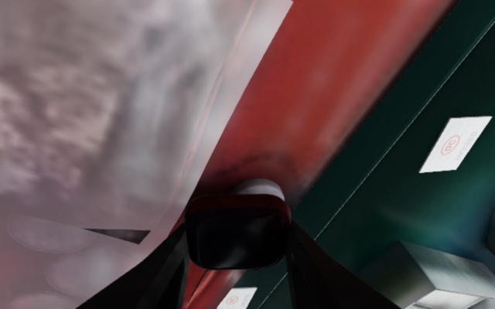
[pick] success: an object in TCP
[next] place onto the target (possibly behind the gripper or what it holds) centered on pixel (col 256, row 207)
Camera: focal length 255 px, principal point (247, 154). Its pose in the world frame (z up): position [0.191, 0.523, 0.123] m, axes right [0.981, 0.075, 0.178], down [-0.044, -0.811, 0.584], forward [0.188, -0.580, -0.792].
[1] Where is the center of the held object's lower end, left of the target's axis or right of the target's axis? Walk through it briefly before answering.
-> Leading end at (237, 222), target at (256, 207)
Gap along the axis ≈ 12.2 mm
Pushed straight on, it lands at (234, 203)
Its miss has a component of 20.9 px left
Scale that way ≈ 2.01 px/mm
Offset = 20.9 / 2.01 = 10.4 mm
Answer: left
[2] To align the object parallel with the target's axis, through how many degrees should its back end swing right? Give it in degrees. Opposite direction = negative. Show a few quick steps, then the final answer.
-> Leading end at (237, 222)
10 mm back along its center line: (237, 240)
If it were straight, that would be at (241, 241)
The difference has a component of 3.0 px left
At about 2.4 px/mm, that's 3.0 / 2.4 = 1.2 mm
Its back end leans asin(1.2 / 10) = 7° that way, so its leading end points right
Answer: 7
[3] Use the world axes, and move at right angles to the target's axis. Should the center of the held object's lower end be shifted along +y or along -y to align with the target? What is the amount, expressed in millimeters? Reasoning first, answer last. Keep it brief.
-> Move right ≈ 10.4 mm, along [0.97, 0.23, 0.00]
Move farther from the camera ≈ 7.1 mm, along [0.23, -0.97, 0.00]
y: 10.4 × 0.23 + 7.1 × -0.97 = -4.5 mm
Answer: -y, 4.5 mm
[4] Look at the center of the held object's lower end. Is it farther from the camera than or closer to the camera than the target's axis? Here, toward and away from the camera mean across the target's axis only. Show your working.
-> Leading end at (237, 222), target at (256, 207)
Gap along the axis ≈ 12.2 mm
Pushed straight on, it lands at (234, 203)
Its miss has a component of 9.6 px closer to the camera
Scale that way ≈ 1.35 px/mm
Offset = 9.6 / 1.35 = 7.1 mm
Answer: closer
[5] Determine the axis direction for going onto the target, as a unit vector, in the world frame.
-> [0.00, 0.00, -1.00]
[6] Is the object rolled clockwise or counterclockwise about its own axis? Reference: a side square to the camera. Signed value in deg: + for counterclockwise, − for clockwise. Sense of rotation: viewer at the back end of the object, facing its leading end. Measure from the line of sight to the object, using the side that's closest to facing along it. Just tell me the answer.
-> 0
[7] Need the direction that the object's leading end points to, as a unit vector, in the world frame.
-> [0.15, -0.08, -0.99]
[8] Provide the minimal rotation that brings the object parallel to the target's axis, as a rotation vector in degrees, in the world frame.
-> [5, 8, 0]
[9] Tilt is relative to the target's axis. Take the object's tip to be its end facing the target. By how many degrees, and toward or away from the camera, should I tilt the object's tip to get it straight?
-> 6 degrees, toward the camera.
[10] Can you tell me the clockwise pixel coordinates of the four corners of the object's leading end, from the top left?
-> (189, 192), (285, 191), (278, 248), (196, 250)
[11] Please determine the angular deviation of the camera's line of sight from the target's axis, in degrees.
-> 49°
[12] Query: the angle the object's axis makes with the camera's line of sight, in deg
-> 46°
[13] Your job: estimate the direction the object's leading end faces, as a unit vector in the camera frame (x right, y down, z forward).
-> [-0.04, -0.52, 0.86]
